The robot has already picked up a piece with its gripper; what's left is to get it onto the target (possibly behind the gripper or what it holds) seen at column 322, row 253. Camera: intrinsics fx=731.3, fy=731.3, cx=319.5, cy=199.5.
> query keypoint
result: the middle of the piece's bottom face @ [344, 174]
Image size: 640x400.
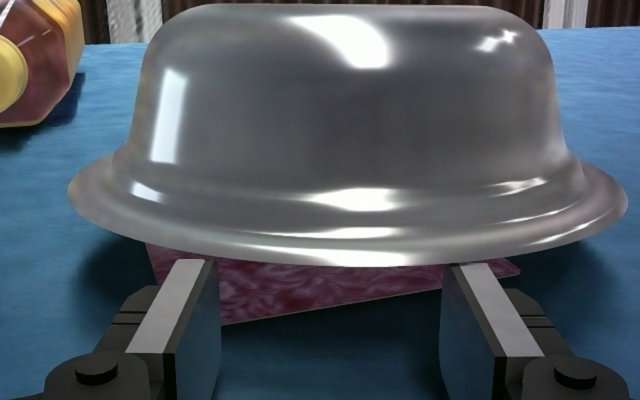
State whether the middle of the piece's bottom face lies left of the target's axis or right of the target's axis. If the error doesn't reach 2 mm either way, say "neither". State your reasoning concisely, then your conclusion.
Bottom at [344, 174], target at [322, 253]
Gap along the axis ≈ 20.6 mm
Pushed straight on, it lands at [343, 247]
Its miss has a component of 21.3 px right
Scale that way ≈ 3.76 px/mm
Offset = 21.3 / 3.76 = 5.7 mm
Final answer: Right

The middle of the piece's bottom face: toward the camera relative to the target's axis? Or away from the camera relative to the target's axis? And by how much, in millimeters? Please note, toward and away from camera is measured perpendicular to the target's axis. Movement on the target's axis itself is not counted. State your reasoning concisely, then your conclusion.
Bottom at [344, 174], target at [322, 253]
Gap along the axis ≈ 20.6 mm
Pushed straight on, it lands at [343, 247]
Its miss has a component of 6.1 px away from the camera
Scale that way ≈ 1.49 px/mm
Offset = 6.1 / 1.49 = 4.1 mm
Final answer: Away, 4.1 mm

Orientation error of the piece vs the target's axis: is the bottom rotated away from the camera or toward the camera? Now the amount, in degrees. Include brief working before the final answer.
Bottom at [344, 174]
30 mm back along its center line: [346, 56]
If it were straight, that would be at [344, 57]
The difference has a component of 1.3 px away from the camera
At about 0.6 px/mm, that's 1.3 / 0.6 = 2.2 mm
Its rear end leans asin(2.2 / 30) = 4° that way, so its bottom points toward the camera
Final answer: Toward, 4°

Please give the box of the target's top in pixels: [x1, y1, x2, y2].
[141, 200, 527, 333]

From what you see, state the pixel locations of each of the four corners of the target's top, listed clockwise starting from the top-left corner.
[141, 236], [422, 200], [527, 273], [171, 333]

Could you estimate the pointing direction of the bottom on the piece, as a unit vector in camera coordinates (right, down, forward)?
[-0.01, 0.96, 0.26]

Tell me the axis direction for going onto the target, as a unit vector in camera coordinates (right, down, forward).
[0.01, 0.94, 0.33]

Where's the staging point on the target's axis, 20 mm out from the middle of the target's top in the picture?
[322, 181]

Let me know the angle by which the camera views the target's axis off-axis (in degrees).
66°
